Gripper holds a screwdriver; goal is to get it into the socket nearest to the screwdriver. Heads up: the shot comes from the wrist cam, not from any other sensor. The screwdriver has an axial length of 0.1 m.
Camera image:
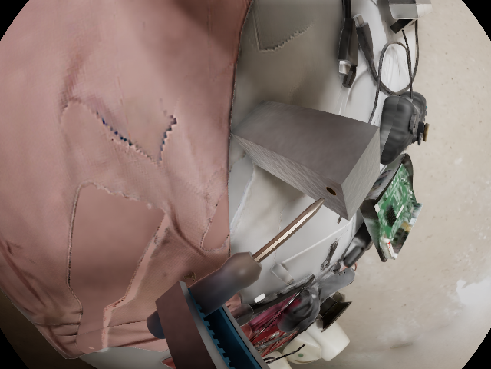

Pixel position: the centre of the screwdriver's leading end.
(324, 198)
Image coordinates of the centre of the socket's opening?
(331, 191)
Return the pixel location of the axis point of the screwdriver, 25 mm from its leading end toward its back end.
(277, 241)
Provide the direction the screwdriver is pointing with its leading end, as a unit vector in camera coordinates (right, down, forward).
[0.75, -0.66, 0.02]
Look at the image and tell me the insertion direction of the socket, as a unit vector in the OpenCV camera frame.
[0.67, -0.74, 0.08]
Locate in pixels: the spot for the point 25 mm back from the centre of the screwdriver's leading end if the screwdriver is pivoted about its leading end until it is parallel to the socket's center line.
(283, 247)
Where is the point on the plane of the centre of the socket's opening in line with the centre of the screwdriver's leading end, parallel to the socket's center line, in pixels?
(326, 195)
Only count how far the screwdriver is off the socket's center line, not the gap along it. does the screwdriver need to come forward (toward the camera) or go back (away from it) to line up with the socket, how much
forward, 8.1 mm
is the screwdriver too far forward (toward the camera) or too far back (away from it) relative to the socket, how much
too far back, 8.1 mm
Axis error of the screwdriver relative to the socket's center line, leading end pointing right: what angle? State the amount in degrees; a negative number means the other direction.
8
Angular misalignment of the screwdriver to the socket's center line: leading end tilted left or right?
Right
